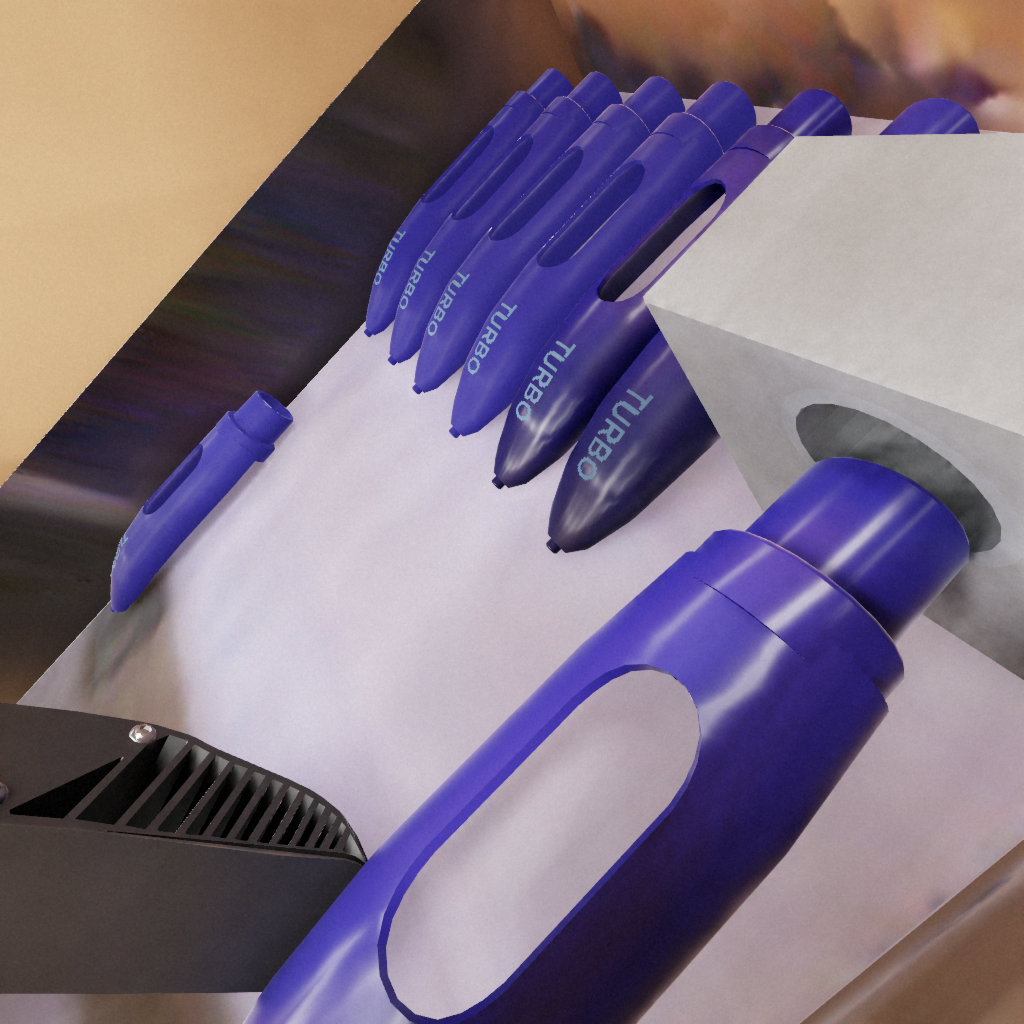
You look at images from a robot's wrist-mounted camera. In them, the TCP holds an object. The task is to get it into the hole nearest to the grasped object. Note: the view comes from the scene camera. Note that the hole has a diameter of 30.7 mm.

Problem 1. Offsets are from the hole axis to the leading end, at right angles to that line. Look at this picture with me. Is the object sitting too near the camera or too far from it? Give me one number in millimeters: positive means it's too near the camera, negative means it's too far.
-4.7 mm

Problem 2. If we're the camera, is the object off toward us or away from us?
away from us

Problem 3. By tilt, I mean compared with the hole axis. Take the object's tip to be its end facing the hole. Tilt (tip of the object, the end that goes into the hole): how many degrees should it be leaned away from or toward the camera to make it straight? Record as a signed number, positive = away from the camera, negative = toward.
-7°

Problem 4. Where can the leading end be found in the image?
[884, 510]

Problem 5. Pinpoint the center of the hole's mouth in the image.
[885, 477]

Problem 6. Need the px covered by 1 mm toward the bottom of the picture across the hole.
7.6

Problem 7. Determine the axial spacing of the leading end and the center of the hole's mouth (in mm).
2.2 mm

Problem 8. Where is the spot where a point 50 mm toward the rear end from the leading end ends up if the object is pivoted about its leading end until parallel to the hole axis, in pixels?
[650, 732]

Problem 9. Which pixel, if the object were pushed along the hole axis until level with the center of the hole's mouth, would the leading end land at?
[895, 499]

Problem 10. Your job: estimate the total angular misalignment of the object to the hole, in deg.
8 degrees
